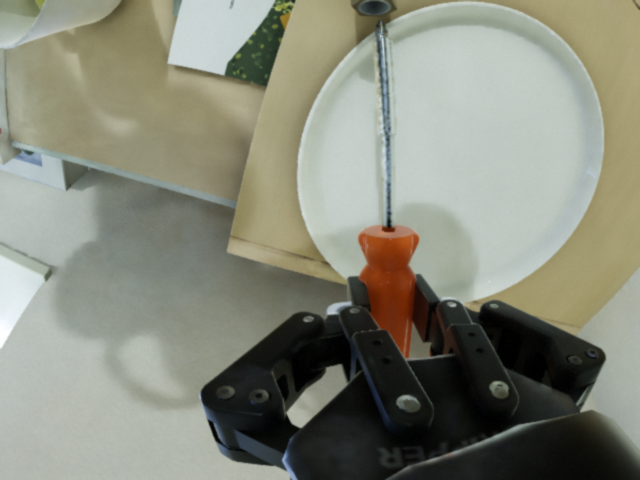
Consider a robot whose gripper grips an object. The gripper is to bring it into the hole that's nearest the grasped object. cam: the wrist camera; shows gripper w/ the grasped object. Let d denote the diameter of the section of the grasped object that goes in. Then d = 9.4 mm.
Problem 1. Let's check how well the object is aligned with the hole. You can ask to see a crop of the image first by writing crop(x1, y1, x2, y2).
crop(310, 0, 420, 110)
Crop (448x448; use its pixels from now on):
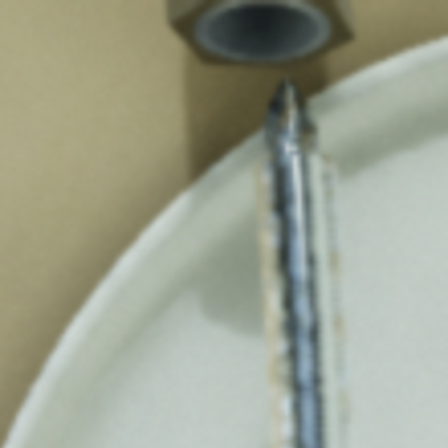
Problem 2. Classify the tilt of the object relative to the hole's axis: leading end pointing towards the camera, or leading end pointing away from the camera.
towards
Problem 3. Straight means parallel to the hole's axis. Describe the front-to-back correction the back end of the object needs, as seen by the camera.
Leaning toward the camera
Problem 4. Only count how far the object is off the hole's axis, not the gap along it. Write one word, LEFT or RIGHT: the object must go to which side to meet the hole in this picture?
LEFT
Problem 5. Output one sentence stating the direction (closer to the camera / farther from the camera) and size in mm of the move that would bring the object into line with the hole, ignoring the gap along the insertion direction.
Move it 2.9 mm closer to the camera.
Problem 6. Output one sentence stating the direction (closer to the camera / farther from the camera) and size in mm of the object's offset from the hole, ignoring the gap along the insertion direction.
The object is 2.9 mm farther from the camera.
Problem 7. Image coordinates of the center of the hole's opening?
(262, 30)
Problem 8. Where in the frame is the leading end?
(286, 80)
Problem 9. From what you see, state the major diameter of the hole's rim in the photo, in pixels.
112 px
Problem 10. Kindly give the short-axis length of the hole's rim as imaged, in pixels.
53 px
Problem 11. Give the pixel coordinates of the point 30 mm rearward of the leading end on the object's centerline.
(305, 314)
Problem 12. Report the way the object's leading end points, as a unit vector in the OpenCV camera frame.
[-0.05, -0.95, -0.30]
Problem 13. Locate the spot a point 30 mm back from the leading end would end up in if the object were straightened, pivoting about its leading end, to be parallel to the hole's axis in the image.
(303, 307)
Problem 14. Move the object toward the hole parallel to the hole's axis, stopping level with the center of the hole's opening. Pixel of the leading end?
(283, 41)
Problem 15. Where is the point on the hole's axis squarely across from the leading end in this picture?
(266, 69)
